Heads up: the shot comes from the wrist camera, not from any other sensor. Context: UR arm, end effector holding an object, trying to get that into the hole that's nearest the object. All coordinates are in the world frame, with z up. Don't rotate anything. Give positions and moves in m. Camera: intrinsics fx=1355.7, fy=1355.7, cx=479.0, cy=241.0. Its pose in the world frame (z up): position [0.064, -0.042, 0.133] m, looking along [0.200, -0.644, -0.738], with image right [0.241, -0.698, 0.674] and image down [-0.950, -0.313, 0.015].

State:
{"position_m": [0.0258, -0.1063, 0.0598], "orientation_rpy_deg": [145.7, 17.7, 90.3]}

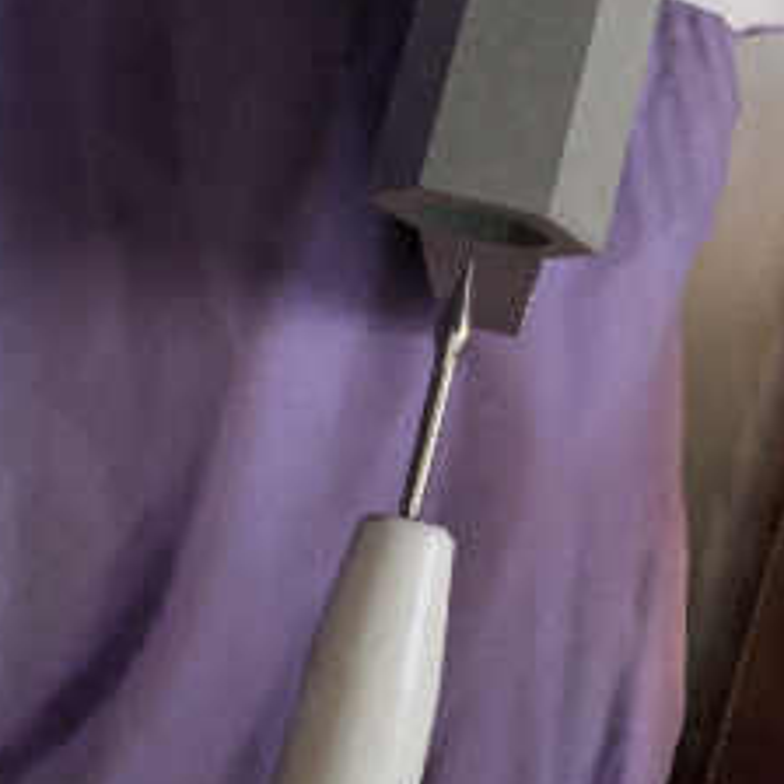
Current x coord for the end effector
0.0258 m
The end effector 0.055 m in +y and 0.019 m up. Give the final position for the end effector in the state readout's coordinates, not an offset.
[0.0258, -0.0513, 0.0788]
